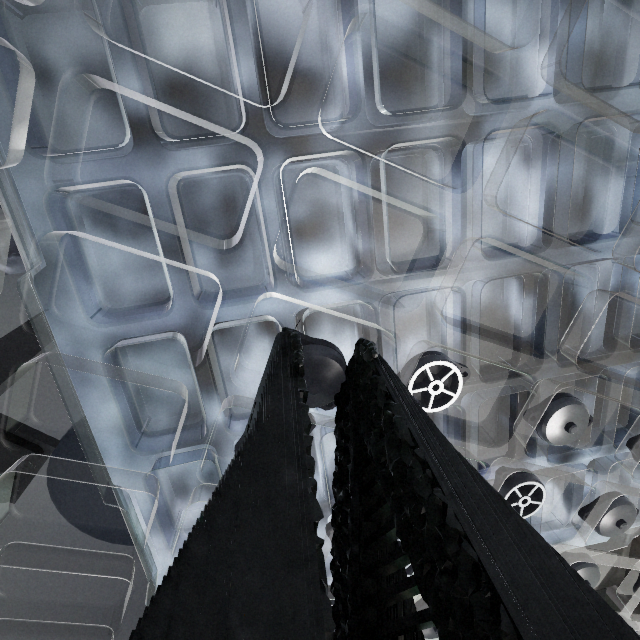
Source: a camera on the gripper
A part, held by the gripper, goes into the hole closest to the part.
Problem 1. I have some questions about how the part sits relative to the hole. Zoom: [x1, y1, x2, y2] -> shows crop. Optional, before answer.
[120, 170, 460, 510]
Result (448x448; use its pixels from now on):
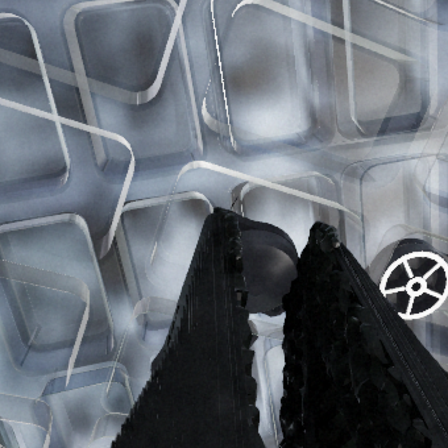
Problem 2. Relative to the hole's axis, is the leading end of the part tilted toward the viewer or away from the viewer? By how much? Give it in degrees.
8.8 deg toward
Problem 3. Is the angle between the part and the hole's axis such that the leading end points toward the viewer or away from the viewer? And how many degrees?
8.8 deg toward
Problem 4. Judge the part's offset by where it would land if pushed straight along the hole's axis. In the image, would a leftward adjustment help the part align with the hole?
No
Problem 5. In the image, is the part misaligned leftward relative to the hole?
Yes
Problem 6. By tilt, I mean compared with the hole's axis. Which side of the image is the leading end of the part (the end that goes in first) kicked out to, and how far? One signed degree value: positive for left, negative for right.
-4.7°
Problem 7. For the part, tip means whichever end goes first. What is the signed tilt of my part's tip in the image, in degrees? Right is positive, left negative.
4.7°
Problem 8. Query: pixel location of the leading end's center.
(250, 262)
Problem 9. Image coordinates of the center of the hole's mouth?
(260, 249)
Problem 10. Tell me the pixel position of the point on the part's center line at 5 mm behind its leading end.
(253, 277)
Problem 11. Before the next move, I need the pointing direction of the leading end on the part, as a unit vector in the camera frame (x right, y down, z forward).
[-0.14, -0.49, 0.86]
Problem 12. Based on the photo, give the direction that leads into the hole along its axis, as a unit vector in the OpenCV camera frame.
[-0.17, -0.33, 0.93]
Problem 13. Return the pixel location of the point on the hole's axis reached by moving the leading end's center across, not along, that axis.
(264, 258)
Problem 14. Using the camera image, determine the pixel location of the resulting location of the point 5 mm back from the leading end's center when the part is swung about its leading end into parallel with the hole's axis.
(254, 273)
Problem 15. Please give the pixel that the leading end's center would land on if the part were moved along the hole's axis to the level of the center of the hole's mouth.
(246, 252)
